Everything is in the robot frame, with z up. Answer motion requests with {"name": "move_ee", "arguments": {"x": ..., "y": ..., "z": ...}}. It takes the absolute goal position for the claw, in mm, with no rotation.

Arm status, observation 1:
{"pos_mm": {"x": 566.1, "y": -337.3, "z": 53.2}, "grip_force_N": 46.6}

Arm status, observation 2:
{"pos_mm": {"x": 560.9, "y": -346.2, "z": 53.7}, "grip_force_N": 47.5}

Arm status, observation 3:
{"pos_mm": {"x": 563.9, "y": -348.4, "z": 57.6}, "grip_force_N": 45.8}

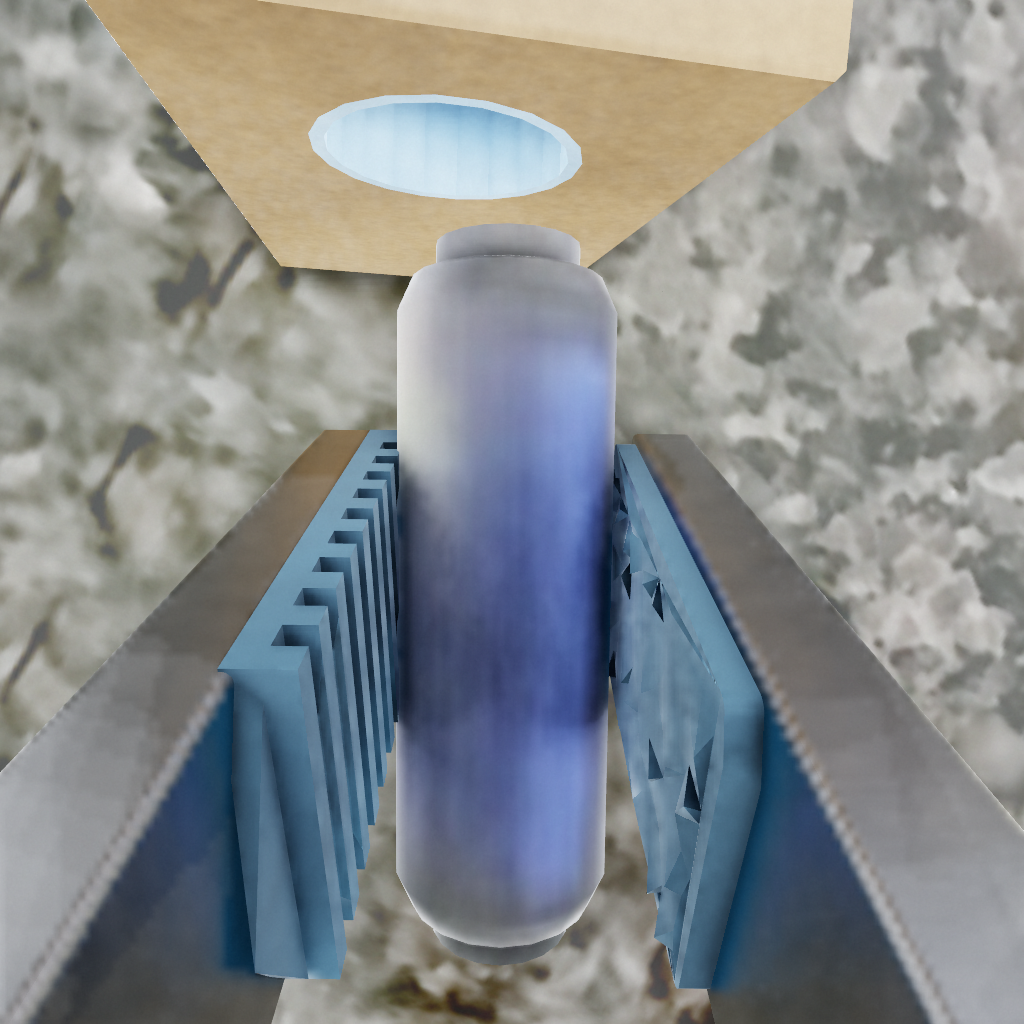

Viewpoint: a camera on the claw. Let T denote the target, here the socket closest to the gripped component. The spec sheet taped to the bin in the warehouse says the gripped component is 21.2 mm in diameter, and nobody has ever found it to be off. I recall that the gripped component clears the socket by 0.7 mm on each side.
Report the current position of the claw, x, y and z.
{"x": 563.9, "y": -348.4, "z": 57.6}
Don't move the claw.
{"name": "move_ee", "arguments": {"x": 563.9, "y": -348.4, "z": 57.6}}
